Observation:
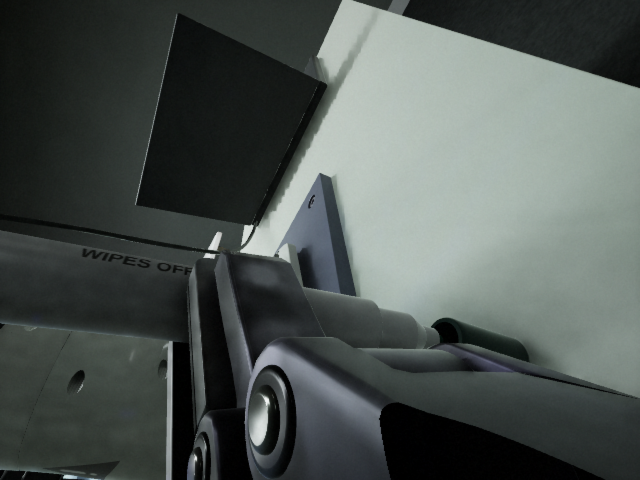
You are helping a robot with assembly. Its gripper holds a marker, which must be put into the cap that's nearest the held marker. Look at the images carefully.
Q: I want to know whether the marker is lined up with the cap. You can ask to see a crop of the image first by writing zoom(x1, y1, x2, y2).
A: zoom(360, 260, 530, 430)
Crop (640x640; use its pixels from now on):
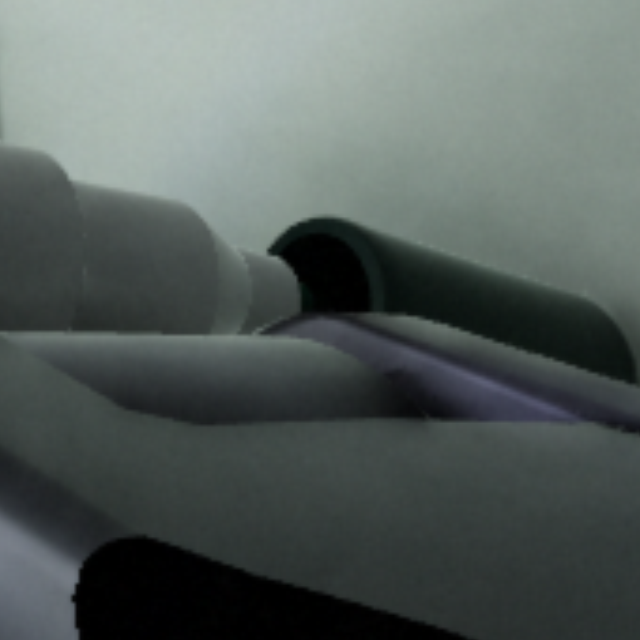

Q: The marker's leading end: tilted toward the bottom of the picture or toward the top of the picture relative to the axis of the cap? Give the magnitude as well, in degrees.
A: 5° up

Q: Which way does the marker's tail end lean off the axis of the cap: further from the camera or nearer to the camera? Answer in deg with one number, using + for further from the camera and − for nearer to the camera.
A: -3

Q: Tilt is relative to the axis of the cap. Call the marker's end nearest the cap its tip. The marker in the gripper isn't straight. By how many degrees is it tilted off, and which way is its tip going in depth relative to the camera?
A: 3°, tip away from the camera

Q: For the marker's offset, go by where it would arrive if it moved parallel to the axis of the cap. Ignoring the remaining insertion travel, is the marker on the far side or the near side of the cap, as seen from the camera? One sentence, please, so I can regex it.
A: It is on the near side.

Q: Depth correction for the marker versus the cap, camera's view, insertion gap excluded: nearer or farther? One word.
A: farther

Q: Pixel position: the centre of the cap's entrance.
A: x=312, y=308

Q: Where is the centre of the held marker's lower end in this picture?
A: x=305, y=303

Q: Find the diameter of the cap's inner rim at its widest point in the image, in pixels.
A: 153

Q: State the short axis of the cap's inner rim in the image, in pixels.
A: 110

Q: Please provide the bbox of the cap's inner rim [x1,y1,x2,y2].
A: [259, 233, 371, 386]

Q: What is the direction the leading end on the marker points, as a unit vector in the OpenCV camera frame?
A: [0.89, 0.23, 0.40]

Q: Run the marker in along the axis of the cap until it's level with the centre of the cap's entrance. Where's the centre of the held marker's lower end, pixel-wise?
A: x=362, y=319
